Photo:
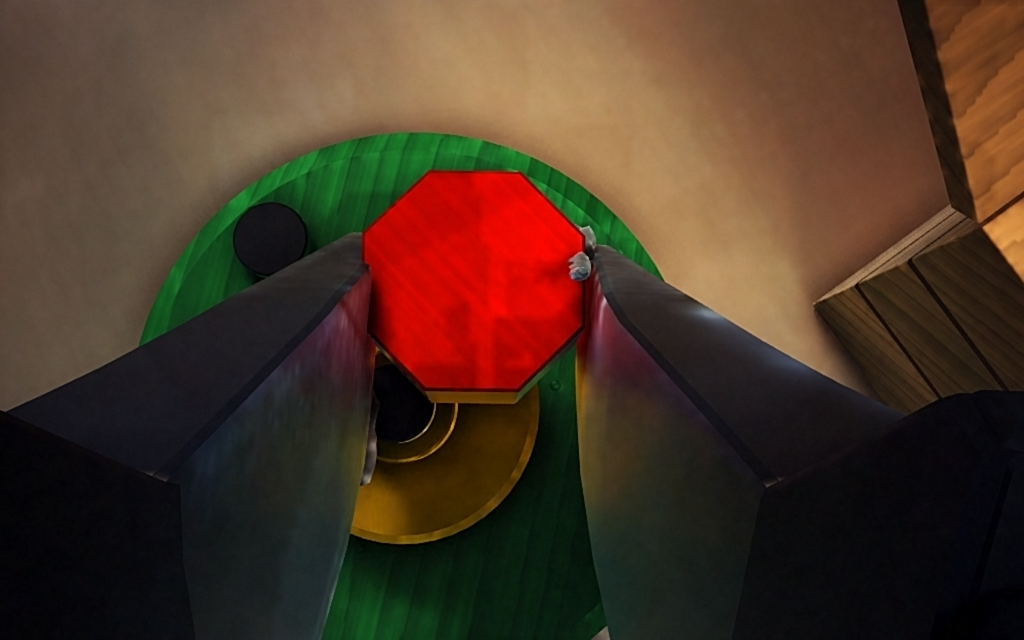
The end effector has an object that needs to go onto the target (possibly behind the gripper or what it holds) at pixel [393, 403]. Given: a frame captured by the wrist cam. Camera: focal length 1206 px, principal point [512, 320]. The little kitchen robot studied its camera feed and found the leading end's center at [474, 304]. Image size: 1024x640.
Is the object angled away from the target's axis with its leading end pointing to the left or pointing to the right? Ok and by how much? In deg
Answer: left, 1°
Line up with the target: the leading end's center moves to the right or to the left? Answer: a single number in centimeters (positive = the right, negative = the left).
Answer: -0.81
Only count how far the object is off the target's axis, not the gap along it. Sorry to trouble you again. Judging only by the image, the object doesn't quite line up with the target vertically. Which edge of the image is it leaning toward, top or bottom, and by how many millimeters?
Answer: Top, 9.9 mm
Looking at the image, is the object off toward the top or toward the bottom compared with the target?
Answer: It's off toward the top of the image.
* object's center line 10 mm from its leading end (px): [473, 288]
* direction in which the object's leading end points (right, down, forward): [-0.02, 0.14, 0.99]
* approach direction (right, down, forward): [-0.01, 0.10, 0.99]
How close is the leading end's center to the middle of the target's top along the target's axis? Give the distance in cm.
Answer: Can't tell exactly from nearly end-on: about 0.00 to 1.10 cm. A look from the side would settle it.
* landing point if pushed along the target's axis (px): [474, 305]
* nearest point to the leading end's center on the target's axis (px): [393, 402]
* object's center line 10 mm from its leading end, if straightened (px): [472, 292]
